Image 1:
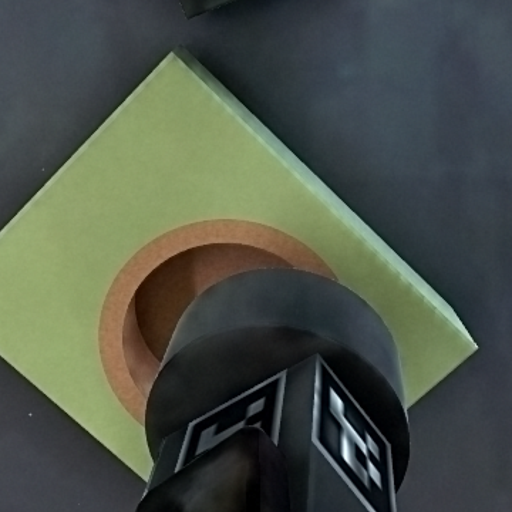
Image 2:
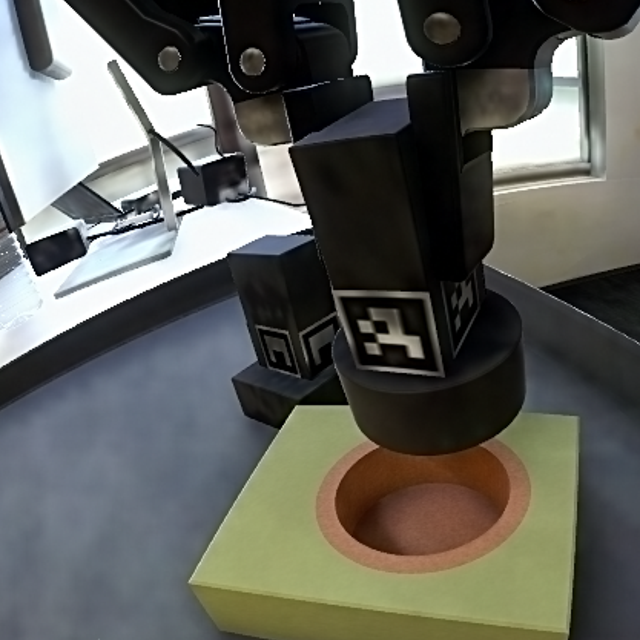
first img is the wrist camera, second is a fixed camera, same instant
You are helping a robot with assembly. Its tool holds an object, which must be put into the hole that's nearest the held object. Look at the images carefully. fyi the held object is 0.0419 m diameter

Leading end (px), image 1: [282, 370]
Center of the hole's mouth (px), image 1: [226, 342]
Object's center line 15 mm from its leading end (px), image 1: [275, 425]
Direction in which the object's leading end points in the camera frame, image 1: [0.16, -0.30, 0.94]
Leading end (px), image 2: [438, 392]
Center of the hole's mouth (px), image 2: [421, 488]
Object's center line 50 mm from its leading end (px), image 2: [397, 198]
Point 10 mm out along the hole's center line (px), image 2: [417, 457]
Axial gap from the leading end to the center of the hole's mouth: 21.3 mm
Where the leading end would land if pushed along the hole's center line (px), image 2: [445, 460]
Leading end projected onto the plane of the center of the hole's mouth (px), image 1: [277, 319]
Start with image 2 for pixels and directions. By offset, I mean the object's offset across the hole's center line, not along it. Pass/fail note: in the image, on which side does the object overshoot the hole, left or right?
Right
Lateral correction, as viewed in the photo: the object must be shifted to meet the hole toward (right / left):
Left
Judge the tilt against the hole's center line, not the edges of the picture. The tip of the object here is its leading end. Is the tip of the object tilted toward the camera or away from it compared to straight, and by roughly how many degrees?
Away from the camera, 8°
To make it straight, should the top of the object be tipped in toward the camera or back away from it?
It should be tipped 8 degrees back away from the camera.
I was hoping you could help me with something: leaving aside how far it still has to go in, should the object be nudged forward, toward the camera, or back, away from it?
forward
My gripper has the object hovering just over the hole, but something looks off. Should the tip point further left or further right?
Further left.
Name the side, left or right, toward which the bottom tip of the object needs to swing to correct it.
left
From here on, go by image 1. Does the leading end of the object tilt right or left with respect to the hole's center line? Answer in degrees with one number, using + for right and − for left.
7
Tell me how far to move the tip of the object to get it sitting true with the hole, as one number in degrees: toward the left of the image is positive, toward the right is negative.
7°
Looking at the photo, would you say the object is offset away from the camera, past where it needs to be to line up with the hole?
No
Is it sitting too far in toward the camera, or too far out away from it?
Too far in toward the camera
